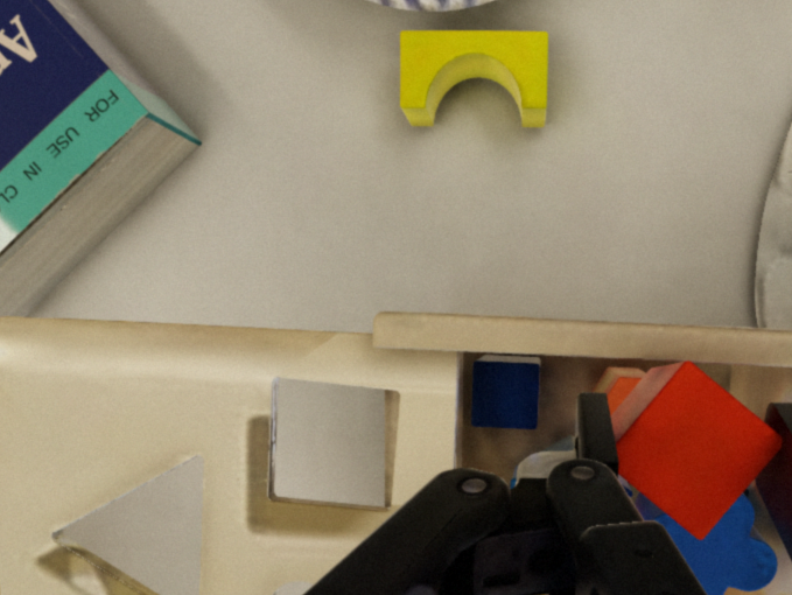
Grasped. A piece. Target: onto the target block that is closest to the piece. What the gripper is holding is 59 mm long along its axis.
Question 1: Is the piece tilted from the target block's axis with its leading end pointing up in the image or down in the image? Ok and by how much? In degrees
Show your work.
Leading end at [657, 433]
50 mm back along its center line: [690, 447]
If it were straight, that would be at [690, 469]
The difference has a component of 21.6 px up in the image
At about 4.26 px/mm, that's 21.6 / 4.26 = 5.1 mm
Its back end leans asin(5.1 / 50) = 6° that way, so its leading end points down in the image
Answer: Down, 6°

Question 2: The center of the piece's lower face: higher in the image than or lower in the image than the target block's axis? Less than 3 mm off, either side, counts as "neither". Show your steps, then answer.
Leading end at [657, 433], target block at [636, 410]
Gap along the axis ≈ 54.3 mm
Pushed straight on, it lands at [635, 409]
Its miss has a component of 0.3 px up in the image
Scale that way ≈ 2.64 px/mm
Offset = 0.3 / 2.64 = 0.1 mm
Answer: neither

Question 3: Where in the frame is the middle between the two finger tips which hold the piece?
[681, 431]

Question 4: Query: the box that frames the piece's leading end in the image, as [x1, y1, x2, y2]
[589, 365, 726, 501]

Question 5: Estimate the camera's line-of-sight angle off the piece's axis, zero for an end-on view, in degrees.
9°

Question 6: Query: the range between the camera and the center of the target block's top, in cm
27.0 cm

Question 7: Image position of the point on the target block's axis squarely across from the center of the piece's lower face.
[658, 434]
